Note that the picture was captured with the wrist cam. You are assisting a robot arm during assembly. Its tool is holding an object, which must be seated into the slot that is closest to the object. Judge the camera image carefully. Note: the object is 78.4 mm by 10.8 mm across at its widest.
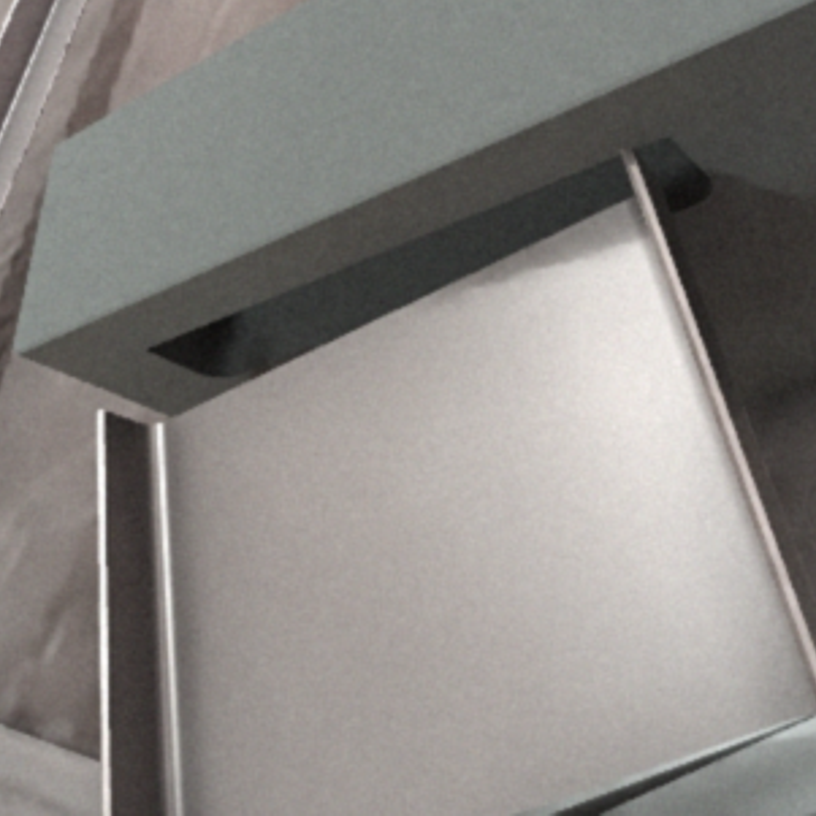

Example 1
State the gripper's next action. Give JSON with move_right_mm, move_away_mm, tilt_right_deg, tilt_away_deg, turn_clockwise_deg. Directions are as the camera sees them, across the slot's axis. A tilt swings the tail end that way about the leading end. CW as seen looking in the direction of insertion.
{"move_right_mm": 5.4, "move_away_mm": 3.7, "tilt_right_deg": -9, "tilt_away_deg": 1, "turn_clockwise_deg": -4}
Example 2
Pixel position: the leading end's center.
(359, 308)
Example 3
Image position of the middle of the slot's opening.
(402, 280)
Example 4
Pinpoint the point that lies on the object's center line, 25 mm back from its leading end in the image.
(393, 507)
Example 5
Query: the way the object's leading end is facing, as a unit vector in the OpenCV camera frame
[-0.17, -0.80, 0.58]
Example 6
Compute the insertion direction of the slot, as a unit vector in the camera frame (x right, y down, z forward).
[-0.01, -0.82, 0.57]
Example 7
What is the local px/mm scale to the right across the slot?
7.8
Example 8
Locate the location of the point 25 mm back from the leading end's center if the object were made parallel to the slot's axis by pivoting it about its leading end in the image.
(355, 512)
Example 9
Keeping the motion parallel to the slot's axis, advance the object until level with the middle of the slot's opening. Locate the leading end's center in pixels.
(359, 265)
